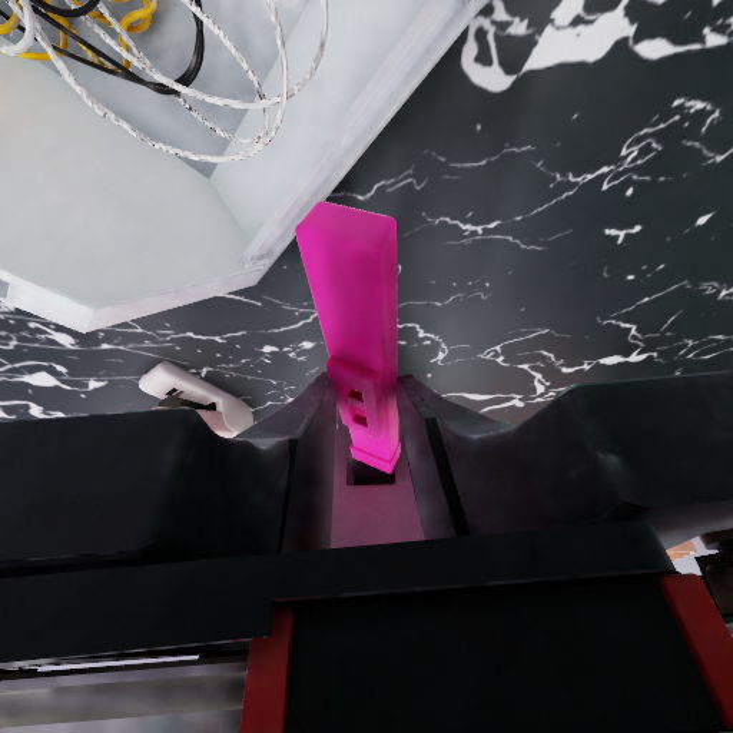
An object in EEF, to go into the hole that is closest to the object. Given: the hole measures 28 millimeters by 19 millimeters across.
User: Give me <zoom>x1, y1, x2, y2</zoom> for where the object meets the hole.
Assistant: <zoom>270, 350, 450, 530</zoom>
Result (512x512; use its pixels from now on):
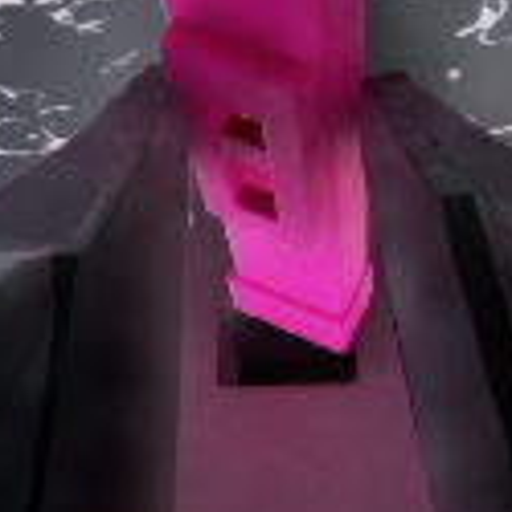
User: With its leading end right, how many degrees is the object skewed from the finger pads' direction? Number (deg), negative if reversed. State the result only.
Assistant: 2
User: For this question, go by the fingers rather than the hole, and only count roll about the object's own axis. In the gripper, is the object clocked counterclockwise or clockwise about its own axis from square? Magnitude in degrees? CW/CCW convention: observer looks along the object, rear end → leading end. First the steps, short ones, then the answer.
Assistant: Across its leading end, its midline runs from x=249, y=275 to x=358, y=322
Square in the fingers, that would run from x=243, y=304 to x=363, y=293
So it's rolled about 29° clockwise
=> Clockwise, 29°
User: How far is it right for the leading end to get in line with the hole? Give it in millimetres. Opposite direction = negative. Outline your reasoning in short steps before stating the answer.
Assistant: Leading end at x=303, y=298, hole at x=286, y=339
Gap along the axis ≈ 7.7 mm
Pushed straight in, it lands at x=306, y=315
Its miss has a component of 24.4 px right
Scale that way ≈ 4.93 px/mm
Offset = 24.4 / 4.93 = 4.9 mm
=> -4.9
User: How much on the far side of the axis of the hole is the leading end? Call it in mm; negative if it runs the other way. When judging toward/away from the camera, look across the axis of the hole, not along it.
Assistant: 4.3
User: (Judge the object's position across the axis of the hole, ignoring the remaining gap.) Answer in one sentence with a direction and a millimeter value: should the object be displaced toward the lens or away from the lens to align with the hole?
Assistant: It should be displaced 4.3 mm toward the lens.
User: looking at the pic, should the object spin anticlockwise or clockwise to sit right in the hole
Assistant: anticlockwise
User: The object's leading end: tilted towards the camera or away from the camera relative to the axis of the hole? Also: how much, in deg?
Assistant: Away, 6°
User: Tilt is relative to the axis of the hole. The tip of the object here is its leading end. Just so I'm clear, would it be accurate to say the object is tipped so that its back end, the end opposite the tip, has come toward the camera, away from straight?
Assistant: Yes
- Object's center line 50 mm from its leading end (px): x=288, y=190
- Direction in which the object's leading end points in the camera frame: [0.07, 0.54, 0.84]
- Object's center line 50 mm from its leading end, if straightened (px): x=279, y=163
